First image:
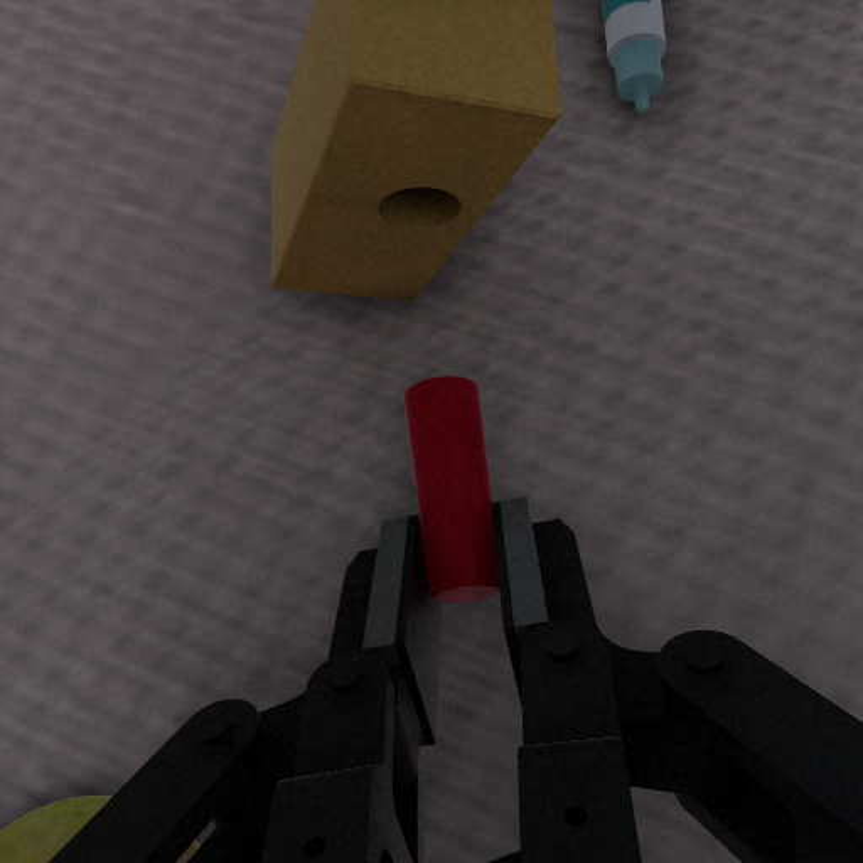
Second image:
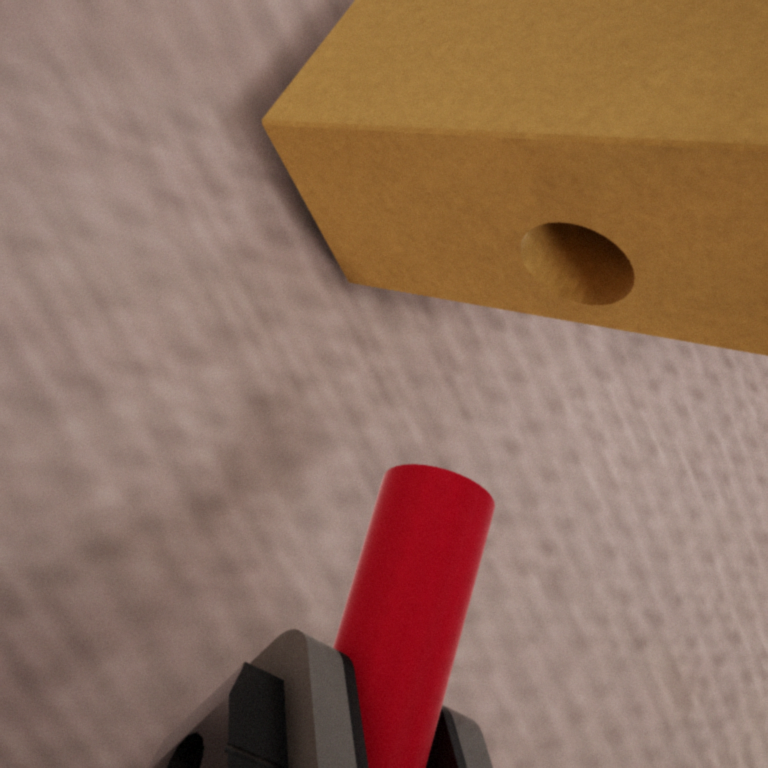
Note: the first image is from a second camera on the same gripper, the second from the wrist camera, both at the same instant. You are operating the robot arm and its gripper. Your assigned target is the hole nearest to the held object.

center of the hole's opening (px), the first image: [419, 208]
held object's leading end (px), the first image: [441, 394]
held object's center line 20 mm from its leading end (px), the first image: [453, 488]
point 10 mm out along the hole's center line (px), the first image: [421, 254]
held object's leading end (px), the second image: [438, 493]
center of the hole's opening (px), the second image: [575, 265]
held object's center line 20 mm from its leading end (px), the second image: [396, 643]
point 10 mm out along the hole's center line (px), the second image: [549, 319]
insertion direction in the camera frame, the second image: [0.46, -0.79, 0.41]
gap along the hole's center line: 37 mm
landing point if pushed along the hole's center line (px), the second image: [545, 283]
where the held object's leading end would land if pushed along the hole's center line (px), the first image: [433, 224]

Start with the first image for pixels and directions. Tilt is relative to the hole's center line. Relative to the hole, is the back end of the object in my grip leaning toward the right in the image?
Yes

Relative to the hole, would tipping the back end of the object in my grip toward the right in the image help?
No

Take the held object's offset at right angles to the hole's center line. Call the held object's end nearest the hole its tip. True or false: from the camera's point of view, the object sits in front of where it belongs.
False

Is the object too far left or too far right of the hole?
right

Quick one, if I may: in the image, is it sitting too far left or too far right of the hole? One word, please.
right

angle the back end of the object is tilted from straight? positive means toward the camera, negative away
+11°

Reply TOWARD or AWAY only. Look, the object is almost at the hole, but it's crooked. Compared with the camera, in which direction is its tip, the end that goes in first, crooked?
AWAY
